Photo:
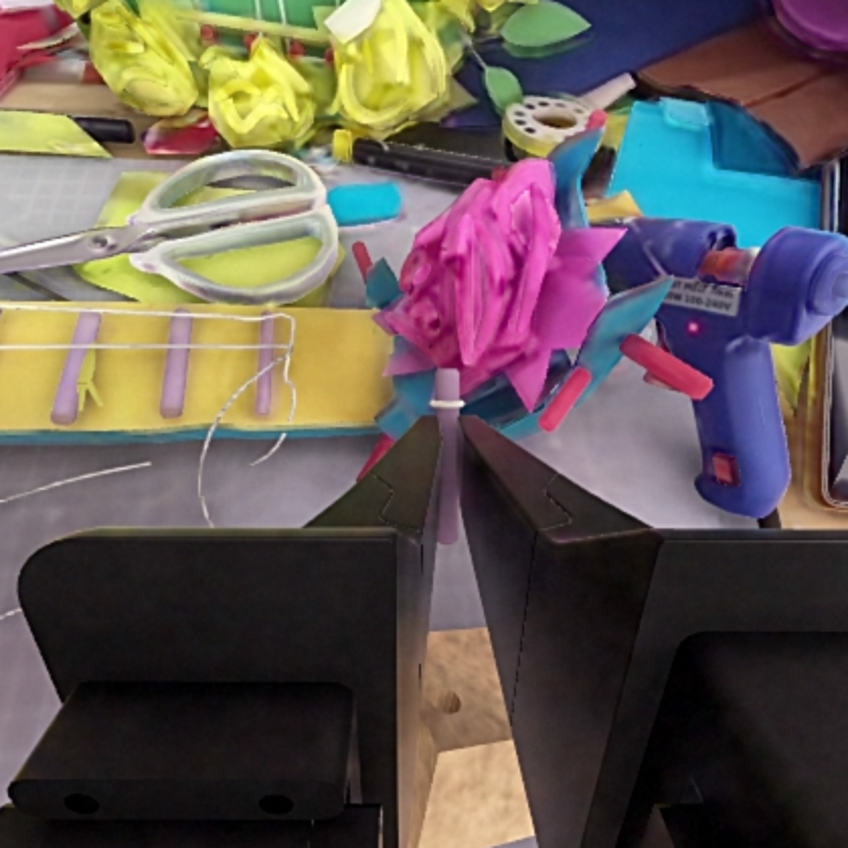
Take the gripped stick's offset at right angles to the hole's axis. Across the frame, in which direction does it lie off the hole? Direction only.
left
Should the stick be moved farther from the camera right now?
No
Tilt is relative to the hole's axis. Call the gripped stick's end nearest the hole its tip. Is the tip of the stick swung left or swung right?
It's swung right.
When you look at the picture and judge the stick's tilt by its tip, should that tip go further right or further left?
The tip should go further left.
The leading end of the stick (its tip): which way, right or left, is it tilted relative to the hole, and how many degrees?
Right, 11°
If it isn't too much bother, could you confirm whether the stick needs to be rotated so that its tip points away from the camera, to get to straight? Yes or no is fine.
Yes
